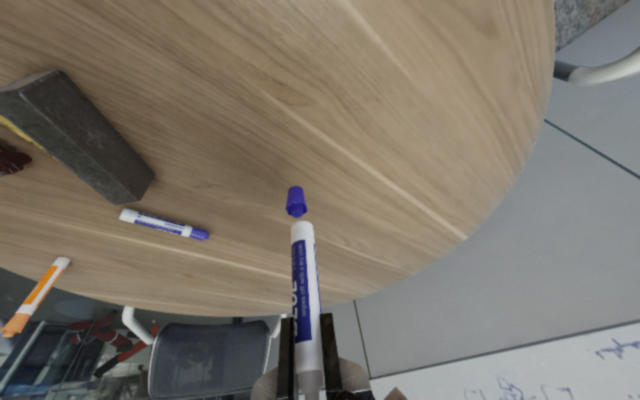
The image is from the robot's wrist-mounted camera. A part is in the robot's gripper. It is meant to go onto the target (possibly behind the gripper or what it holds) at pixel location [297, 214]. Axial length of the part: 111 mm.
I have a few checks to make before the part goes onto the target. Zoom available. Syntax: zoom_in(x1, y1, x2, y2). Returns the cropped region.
zoom_in(240, 160, 350, 270)
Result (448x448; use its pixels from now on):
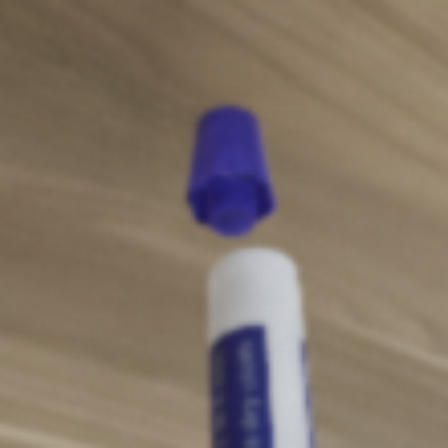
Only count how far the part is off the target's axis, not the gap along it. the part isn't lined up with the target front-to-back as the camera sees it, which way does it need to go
back, away from the camera
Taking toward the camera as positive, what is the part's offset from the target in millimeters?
6.2 mm
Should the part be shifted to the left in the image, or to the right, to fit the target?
It should be shifted to the left.
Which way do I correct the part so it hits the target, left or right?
left
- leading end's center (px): (253, 274)
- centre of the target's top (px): (232, 223)
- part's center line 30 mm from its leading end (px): (261, 414)
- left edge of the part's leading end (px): (209, 277)
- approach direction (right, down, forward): [-0.11, -0.72, 0.68]
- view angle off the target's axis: 50 degrees
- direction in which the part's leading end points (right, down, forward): [-0.10, -0.71, 0.70]
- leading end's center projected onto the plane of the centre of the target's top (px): (248, 203)
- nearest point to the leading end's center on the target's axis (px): (236, 294)
